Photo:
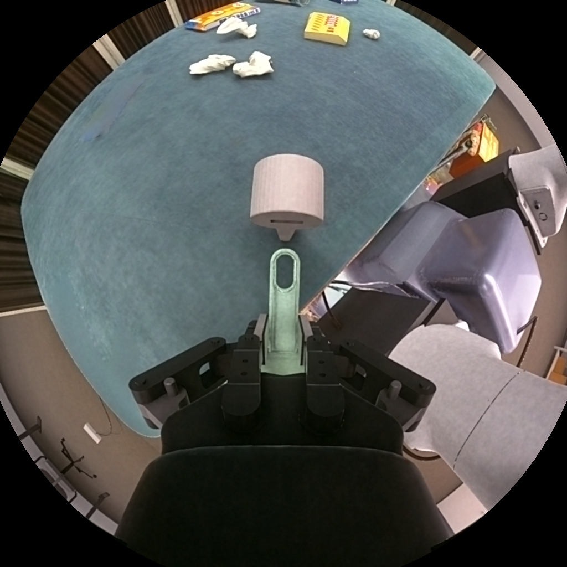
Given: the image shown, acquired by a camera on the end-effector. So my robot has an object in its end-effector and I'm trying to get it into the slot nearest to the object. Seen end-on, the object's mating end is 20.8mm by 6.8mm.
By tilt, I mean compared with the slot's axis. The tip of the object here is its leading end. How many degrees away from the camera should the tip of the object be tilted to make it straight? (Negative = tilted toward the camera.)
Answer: 10°
